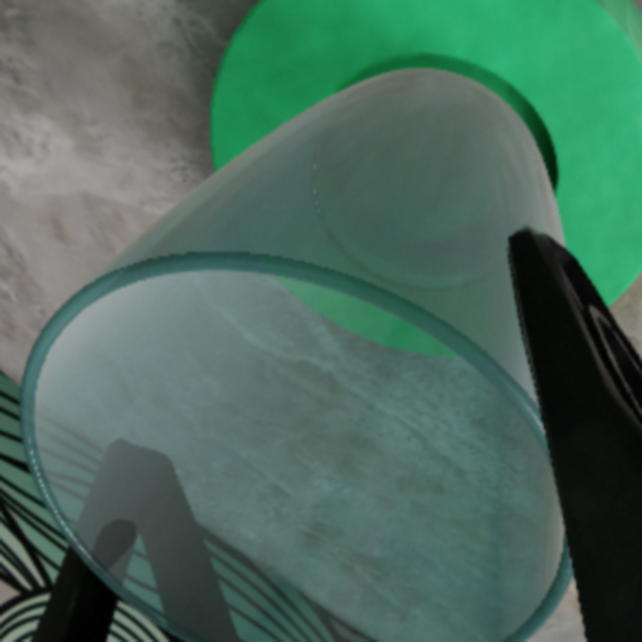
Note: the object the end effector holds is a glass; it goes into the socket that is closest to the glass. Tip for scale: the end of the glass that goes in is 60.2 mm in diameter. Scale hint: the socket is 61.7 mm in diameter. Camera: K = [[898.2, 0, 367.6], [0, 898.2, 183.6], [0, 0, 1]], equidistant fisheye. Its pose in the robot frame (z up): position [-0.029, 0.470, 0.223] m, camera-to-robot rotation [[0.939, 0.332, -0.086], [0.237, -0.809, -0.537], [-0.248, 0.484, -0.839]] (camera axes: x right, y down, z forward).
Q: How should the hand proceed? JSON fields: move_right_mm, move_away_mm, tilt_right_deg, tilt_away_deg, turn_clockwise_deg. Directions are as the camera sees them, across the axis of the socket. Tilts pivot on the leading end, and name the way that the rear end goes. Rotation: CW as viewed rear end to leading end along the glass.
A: {"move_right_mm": 0.5, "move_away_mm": -0.3, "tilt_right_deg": 0, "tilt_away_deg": 6, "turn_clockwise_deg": 0}
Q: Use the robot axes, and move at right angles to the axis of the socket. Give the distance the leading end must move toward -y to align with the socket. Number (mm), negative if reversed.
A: 0
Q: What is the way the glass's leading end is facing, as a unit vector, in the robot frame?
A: [0.00, -0.10, -0.99]
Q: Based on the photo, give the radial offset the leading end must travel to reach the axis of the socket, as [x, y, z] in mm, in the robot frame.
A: [0.5, 0.2, 0.0]
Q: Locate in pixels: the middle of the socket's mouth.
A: x=431, y=172
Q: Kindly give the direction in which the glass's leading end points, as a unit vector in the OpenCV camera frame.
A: [0.22, -0.40, 0.89]
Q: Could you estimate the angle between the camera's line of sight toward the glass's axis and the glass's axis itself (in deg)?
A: 25
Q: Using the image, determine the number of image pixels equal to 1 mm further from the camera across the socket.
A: 3.5
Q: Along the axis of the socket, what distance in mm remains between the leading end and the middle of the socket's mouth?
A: 3 mm
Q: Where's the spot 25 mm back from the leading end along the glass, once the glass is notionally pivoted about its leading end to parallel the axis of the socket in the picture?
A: x=404, y=233
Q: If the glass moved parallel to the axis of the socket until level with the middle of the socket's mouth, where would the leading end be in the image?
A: x=429, y=172
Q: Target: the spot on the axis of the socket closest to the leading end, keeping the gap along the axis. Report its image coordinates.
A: x=428, y=178
